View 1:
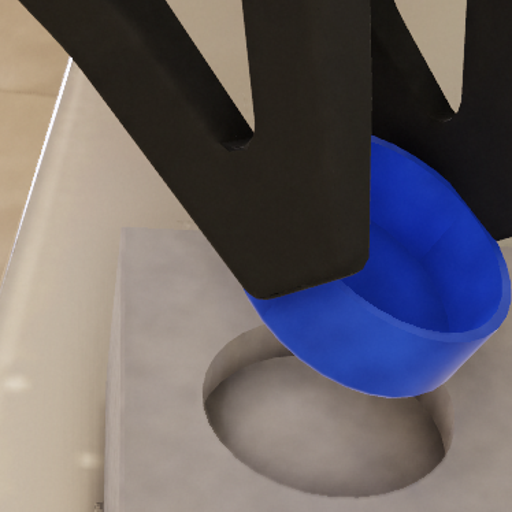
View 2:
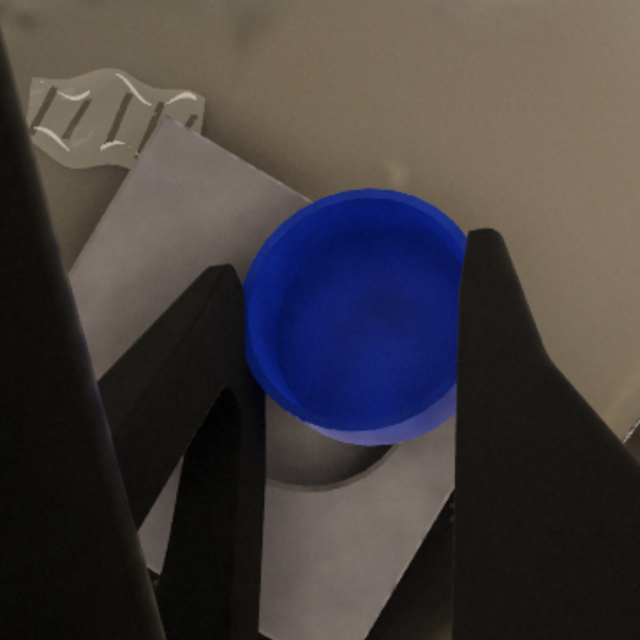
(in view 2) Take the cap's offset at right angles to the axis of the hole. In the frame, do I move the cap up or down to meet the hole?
down

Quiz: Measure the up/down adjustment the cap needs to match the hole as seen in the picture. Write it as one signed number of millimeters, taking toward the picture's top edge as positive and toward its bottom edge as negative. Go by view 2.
-7.9 mm

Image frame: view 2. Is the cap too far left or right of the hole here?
right

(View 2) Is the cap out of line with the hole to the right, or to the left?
right

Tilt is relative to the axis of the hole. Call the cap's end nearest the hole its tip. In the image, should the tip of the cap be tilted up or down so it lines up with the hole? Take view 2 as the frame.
up

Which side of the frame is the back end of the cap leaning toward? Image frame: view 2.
Left
